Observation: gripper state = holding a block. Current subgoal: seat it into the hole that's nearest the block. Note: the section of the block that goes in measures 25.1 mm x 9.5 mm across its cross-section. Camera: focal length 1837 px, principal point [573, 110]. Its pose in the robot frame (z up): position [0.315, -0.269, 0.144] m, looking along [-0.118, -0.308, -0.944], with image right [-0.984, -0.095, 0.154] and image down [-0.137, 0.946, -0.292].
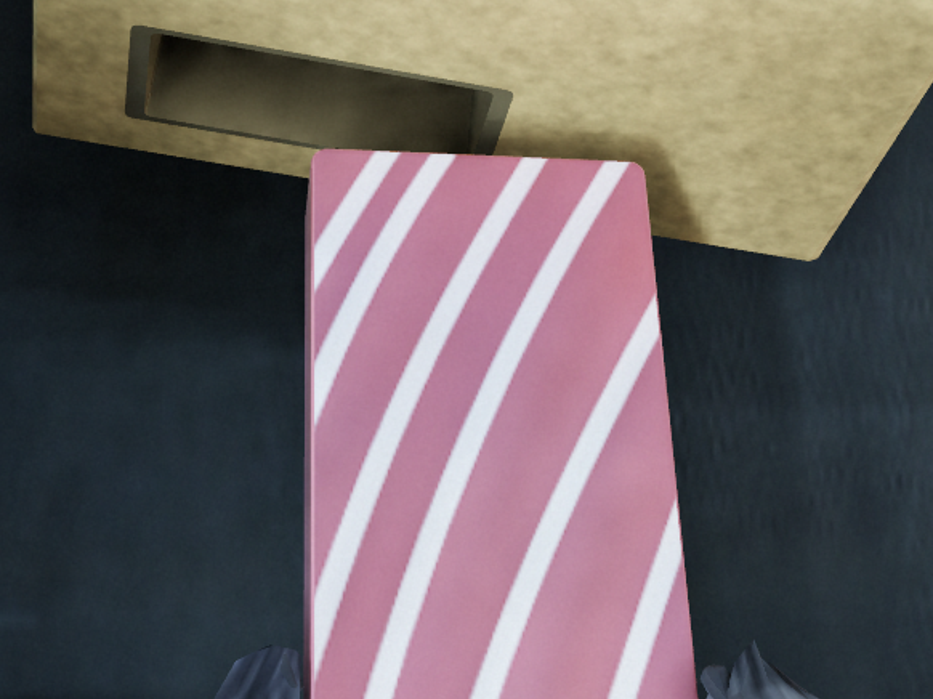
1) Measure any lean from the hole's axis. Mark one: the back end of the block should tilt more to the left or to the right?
left

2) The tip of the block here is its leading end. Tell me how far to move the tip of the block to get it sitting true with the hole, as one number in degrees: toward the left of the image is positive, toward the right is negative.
-6.9°

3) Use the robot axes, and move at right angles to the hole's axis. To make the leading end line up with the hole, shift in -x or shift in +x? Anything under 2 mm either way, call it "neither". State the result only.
+x

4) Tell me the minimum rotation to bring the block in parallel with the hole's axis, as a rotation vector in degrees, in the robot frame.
[3, 2, -7]

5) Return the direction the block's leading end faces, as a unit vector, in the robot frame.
[0.12, -0.95, -0.28]

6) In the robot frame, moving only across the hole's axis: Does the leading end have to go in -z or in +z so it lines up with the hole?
-z

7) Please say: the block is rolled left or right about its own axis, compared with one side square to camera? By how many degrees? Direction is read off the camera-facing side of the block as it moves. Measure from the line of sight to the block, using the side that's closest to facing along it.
Right, 8.5 deg

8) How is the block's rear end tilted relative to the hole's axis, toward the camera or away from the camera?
Away

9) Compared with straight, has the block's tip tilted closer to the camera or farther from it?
Closer to the camera.

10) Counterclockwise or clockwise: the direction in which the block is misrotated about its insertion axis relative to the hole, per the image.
counterclockwise

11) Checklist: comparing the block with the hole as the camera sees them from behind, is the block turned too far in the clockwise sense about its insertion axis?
No
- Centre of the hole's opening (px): [316, 104]
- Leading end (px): [472, 181]
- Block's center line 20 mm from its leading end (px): [484, 423]
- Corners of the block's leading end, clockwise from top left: [311, 144], [644, 153], [620, 215], [304, 208]
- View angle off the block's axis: 59.3 deg
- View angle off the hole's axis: 53.6 deg
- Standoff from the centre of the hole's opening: 6.8 mm
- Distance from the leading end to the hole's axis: 12.9 mm
